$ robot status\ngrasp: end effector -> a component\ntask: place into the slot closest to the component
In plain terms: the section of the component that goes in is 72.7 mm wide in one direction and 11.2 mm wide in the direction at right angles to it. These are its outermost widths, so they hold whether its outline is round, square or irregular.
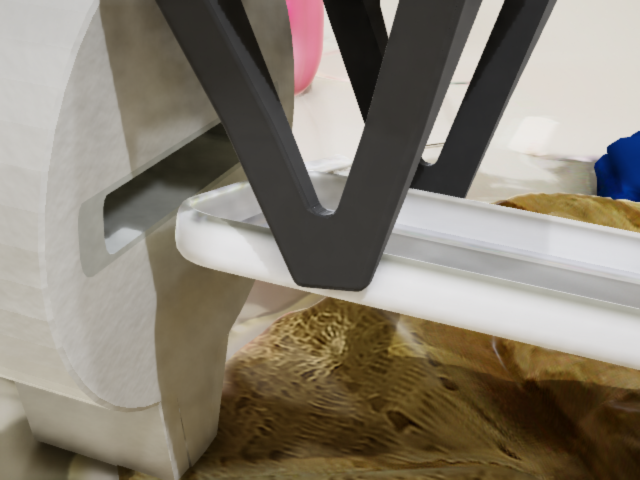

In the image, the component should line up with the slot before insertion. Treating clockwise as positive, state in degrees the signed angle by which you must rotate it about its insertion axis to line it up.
-13°

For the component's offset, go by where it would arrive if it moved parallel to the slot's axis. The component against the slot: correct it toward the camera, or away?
toward the camera

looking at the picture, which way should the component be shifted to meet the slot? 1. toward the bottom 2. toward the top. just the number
2

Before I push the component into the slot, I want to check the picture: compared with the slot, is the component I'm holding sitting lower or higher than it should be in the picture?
lower
